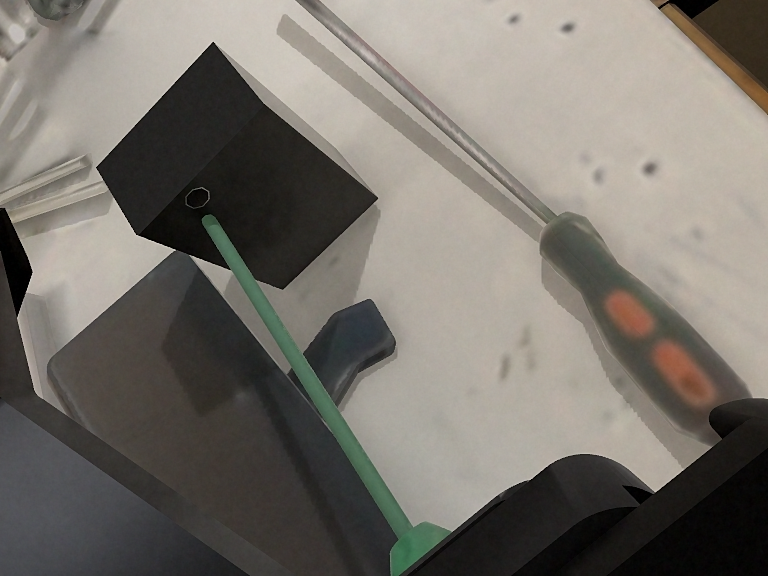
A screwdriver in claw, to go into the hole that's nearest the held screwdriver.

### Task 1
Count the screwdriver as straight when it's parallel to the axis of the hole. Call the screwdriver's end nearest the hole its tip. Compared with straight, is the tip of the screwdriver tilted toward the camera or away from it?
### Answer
The tip is tilted 11° away from the camera.
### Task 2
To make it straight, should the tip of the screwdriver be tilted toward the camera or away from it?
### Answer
The tip should be tilted 11° toward the camera.
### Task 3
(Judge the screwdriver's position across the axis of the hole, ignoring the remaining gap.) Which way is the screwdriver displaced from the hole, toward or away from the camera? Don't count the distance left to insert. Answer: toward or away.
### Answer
away
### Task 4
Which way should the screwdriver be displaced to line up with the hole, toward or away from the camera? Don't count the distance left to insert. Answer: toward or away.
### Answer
toward
